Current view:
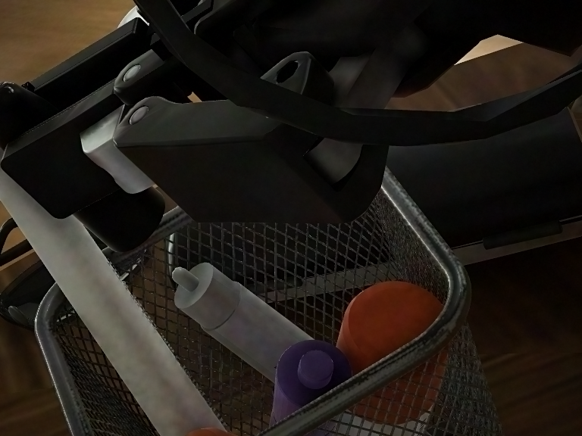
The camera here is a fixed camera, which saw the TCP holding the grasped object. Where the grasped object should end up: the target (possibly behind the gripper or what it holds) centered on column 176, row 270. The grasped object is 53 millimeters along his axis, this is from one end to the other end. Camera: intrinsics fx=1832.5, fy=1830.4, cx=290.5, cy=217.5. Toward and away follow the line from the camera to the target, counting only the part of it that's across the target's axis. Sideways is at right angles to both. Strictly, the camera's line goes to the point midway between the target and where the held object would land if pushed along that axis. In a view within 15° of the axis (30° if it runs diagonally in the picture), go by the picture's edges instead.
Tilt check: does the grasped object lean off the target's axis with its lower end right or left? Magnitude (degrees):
Right, 14°
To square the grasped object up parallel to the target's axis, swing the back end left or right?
Right
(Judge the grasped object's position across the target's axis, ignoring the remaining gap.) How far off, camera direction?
6 mm too close to the camera.
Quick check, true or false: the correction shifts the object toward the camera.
False
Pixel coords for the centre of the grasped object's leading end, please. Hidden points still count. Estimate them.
(136, 221)
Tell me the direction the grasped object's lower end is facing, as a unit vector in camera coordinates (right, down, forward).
[0.60, 0.56, 0.58]
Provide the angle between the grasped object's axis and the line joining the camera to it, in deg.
58°
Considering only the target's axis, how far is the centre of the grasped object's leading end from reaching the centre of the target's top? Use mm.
23 mm
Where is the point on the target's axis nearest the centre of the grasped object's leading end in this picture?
(137, 206)
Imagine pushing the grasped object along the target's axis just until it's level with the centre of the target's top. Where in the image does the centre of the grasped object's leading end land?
(177, 285)
